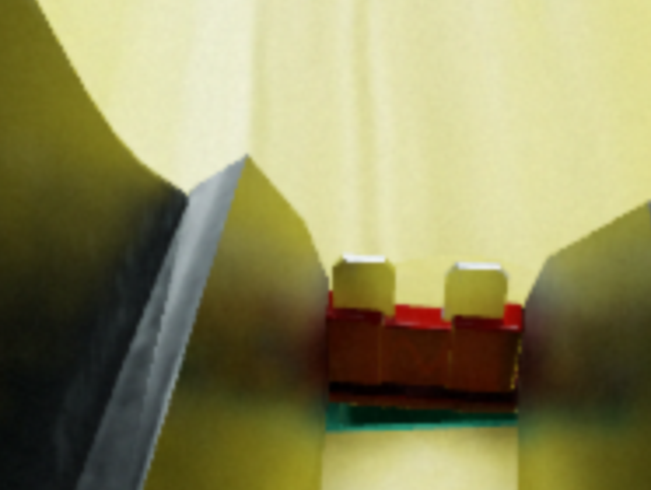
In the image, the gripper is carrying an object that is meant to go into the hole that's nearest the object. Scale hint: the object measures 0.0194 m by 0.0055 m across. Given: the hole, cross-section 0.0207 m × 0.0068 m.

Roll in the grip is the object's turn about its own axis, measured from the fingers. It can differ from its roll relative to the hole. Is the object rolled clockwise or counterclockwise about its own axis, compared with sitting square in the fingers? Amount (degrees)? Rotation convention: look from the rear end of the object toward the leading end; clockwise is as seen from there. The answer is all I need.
1° clockwise
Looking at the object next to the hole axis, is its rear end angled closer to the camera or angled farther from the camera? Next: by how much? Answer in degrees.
4° closer
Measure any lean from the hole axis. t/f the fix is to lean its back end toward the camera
false
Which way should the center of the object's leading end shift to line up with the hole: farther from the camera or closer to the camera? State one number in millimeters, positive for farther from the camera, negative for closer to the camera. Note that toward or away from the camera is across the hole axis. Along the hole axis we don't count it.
0.1
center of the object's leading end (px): (413,384)
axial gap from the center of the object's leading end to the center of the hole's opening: 1.9 mm
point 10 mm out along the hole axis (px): (445,328)
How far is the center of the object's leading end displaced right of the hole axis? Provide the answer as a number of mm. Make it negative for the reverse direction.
-3.2
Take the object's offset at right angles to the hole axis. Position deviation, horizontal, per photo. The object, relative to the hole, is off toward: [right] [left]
Left
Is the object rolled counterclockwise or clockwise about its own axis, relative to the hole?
clockwise
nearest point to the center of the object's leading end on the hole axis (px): (448,381)
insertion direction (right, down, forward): [0.05, 0.70, 0.71]
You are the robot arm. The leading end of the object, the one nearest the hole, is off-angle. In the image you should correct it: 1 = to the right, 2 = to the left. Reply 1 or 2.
1
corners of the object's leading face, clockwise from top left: (313,352), (518,366), (517,416), (307,402)
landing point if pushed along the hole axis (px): (415,395)
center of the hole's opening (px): (449,392)
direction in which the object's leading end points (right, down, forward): [-0.04, 0.65, 0.76]
